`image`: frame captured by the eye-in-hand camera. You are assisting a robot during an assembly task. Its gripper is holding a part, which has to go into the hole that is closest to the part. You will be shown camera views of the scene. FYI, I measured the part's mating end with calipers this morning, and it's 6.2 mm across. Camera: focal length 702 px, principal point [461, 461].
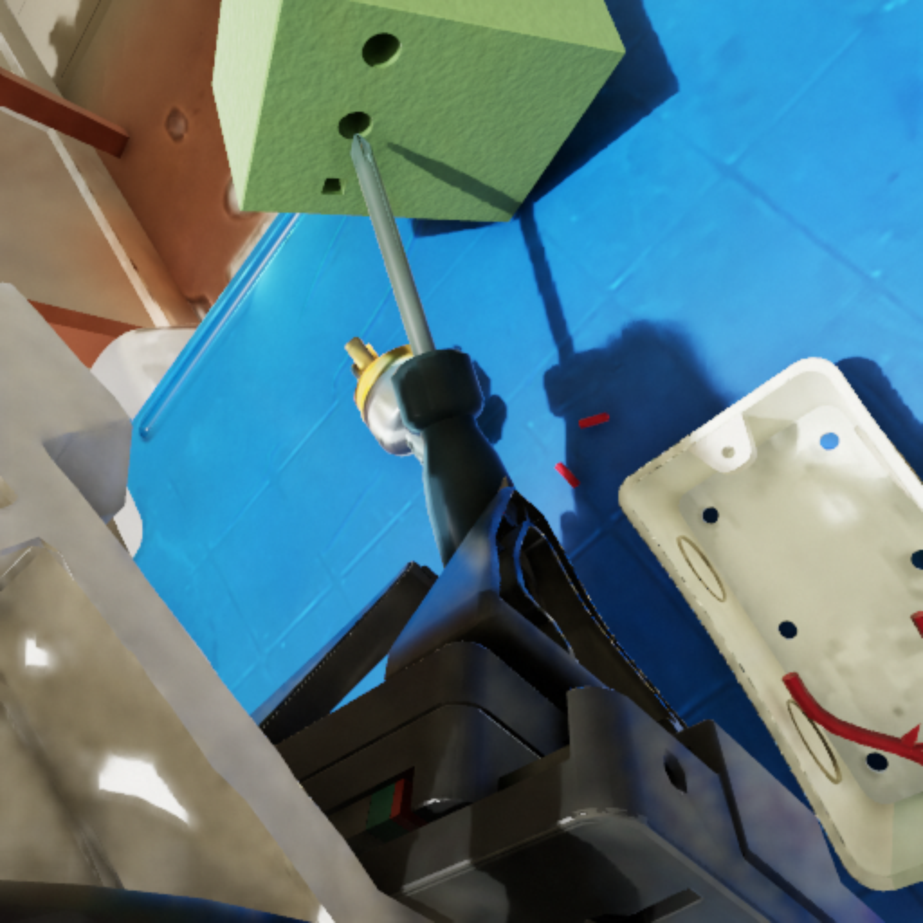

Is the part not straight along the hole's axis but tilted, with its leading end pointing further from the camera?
No
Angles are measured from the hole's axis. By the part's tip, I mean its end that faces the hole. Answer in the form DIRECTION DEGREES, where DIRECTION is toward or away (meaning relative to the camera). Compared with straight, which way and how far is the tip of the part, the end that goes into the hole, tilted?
toward 6
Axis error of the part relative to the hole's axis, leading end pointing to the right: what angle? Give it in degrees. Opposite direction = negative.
-1
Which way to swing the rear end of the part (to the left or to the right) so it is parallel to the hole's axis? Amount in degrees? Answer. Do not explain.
Left, 1 degree
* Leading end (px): [356, 134]
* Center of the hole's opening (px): [355, 125]
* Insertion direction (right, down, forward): [-0.27, -0.92, 0.27]
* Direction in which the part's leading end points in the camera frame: [-0.30, -0.94, 0.18]
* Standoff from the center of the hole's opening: 2.7 mm
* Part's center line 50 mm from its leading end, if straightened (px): [401, 290]
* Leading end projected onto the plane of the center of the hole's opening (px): [354, 126]
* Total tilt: 6 degrees
